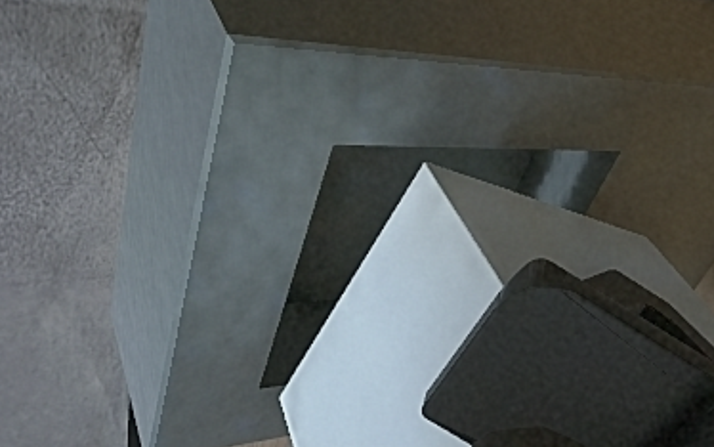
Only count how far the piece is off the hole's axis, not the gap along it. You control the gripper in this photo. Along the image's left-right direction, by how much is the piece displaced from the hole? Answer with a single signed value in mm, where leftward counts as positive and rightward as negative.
-1 mm
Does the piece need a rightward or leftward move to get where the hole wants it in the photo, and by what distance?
Leftward, 1 mm
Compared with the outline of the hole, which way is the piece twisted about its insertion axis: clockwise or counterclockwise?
It's twisted clockwise.
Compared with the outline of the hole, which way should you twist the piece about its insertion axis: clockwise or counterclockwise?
Twist it counterclockwise.
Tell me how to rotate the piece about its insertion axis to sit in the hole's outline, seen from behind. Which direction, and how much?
Counterclockwise, 14 degrees
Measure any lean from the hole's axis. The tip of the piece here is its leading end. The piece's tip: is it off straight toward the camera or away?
Away, by 7°.
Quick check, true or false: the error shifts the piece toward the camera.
False
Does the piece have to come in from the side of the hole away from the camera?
Yes
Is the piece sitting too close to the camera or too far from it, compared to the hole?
Too far
